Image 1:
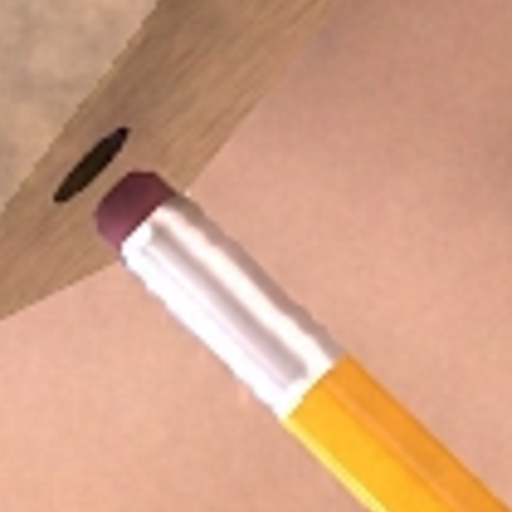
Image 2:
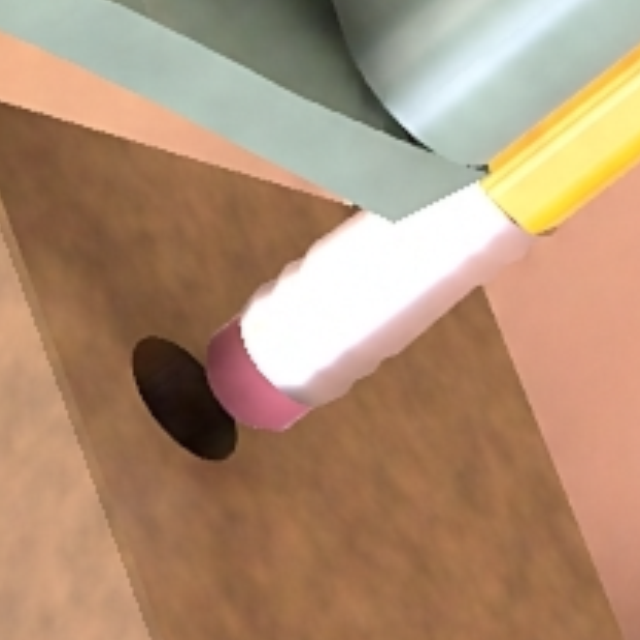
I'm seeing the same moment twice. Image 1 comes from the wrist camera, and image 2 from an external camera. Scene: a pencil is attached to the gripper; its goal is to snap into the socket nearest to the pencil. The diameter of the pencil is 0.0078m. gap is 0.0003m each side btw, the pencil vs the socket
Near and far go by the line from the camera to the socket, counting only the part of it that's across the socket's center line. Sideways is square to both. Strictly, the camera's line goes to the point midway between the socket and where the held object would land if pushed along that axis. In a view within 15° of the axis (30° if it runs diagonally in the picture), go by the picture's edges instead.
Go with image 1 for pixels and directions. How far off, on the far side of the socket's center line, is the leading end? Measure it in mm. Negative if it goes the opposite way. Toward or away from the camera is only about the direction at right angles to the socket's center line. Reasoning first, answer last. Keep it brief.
Image 1: leading end at (116, 192), socket at (91, 165)
Image 2: leading end at (236, 391), socket at (184, 398)
Let g be the gap along the axis, d the offset away from image 1's camera, and s the offset downward in image 1
s ≈ 0.1 mm
In image 1 it looks 2.9 mm out along the axis: 0.97 g + 0.23 d = 2.9
In image 2 it looks 1.5 mm across the axis (down is positive): 0.85 d + 0.52 s = 1.5
Solving: g = 2.6 mm, d = 1.7 mm
Final answer: 1.7

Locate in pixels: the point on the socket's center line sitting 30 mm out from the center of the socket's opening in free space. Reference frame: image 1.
(365, 438)

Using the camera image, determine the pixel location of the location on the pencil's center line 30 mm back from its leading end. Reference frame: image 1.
(390, 461)

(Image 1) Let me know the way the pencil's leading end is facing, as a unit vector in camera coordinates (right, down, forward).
[-0.69, -0.69, 0.21]

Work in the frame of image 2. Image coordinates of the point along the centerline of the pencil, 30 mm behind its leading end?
(614, 96)

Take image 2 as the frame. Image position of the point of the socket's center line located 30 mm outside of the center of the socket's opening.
(561, 107)

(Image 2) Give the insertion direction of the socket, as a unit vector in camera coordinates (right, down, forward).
[-0.69, 0.53, 0.49]

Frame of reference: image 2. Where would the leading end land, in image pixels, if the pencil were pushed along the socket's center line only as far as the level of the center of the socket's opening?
(205, 415)

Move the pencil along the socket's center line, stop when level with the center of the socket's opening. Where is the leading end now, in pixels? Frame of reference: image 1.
(94, 170)
